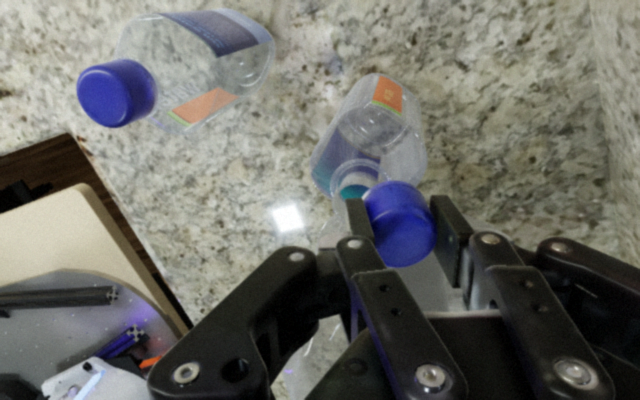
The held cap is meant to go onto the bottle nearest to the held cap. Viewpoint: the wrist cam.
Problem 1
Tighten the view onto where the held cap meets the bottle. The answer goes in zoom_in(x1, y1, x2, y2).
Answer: zoom_in(270, 90, 510, 330)
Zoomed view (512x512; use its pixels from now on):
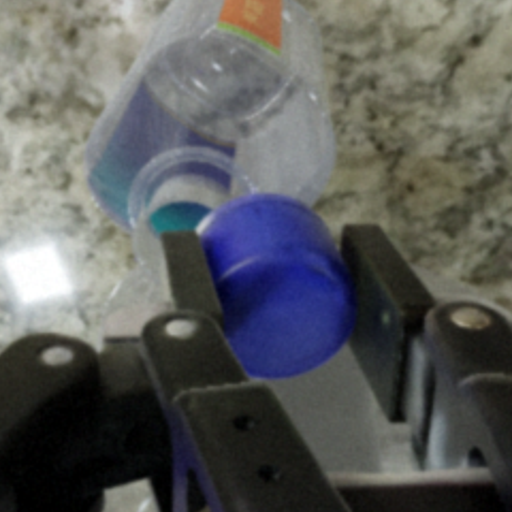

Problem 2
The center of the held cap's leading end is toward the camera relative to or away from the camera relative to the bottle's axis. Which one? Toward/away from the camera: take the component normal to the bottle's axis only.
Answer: toward

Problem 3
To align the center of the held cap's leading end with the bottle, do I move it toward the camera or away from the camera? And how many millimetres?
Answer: 6.8 mm away

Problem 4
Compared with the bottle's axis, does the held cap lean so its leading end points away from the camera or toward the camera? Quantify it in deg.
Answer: 0°

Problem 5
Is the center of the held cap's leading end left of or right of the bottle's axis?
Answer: right

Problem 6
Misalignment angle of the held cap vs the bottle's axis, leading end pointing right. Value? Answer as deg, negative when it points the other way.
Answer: -12

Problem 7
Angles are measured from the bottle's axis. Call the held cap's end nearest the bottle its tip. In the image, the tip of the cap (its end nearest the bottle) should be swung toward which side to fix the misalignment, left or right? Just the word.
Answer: right

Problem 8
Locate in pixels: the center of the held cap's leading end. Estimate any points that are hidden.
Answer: [258, 259]

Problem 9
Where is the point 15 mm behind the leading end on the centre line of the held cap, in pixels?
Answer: [272, 297]

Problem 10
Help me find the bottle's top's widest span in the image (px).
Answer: 111

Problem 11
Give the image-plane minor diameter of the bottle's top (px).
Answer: 97

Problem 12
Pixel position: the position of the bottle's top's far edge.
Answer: [179, 291]

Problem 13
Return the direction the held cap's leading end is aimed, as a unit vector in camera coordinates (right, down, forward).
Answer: [-0.02, -0.47, 0.88]

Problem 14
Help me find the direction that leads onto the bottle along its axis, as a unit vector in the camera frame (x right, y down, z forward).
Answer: [0.19, -0.45, 0.88]

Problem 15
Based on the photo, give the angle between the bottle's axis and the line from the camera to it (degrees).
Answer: 28

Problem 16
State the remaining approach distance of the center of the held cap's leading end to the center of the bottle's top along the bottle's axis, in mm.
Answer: 14.6 mm

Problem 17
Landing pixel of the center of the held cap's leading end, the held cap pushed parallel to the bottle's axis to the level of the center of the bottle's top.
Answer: [260, 228]

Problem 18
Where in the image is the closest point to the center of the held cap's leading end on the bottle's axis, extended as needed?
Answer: [178, 275]
